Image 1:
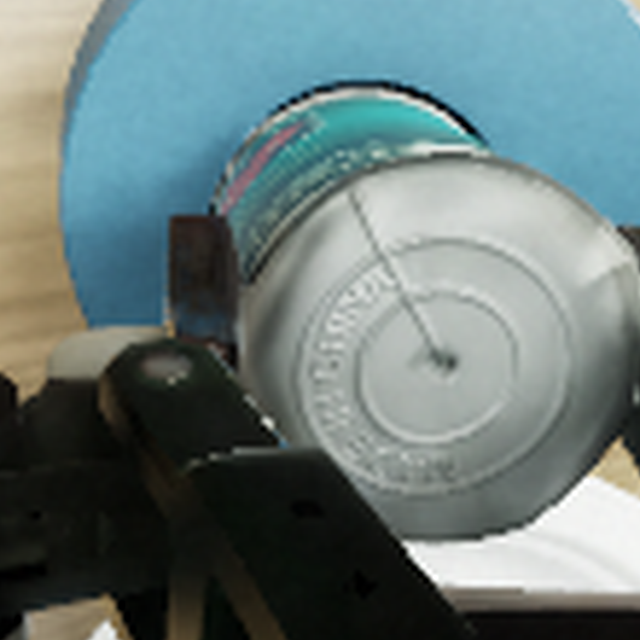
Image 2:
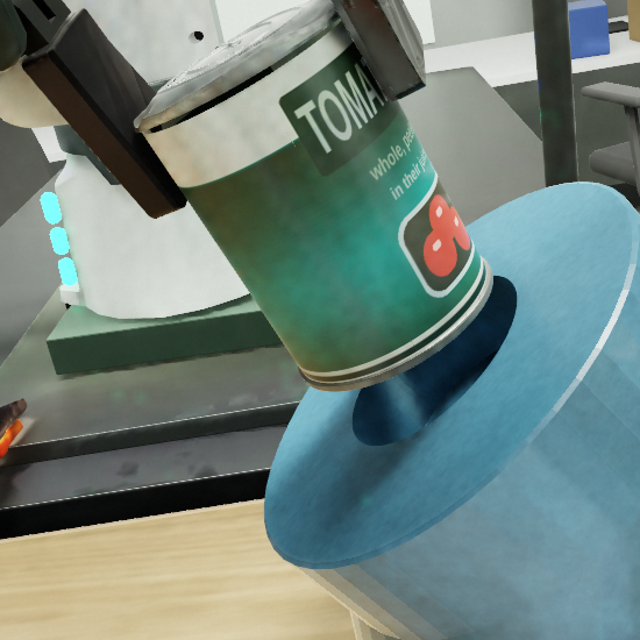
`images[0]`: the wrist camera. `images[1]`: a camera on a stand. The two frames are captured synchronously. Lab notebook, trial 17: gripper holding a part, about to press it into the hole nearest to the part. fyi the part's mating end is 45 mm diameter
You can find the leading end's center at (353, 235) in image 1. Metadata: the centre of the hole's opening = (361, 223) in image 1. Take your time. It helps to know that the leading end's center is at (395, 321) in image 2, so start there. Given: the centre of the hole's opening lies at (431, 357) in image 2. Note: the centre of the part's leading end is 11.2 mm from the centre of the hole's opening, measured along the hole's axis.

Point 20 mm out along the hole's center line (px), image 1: (346, 256)
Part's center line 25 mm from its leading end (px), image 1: (380, 276)
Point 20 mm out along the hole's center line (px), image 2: (365, 295)
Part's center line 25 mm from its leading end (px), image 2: (336, 222)
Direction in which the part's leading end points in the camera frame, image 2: [0.47, 0.78, 0.42]
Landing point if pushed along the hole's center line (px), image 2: (431, 355)
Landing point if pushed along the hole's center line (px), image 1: (361, 218)
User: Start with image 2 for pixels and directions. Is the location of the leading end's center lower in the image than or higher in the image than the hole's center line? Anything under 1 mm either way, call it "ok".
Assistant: ok
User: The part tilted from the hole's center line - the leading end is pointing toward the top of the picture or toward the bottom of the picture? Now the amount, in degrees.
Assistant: Down, 14 deg
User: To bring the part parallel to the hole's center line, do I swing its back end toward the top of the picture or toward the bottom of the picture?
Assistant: Down
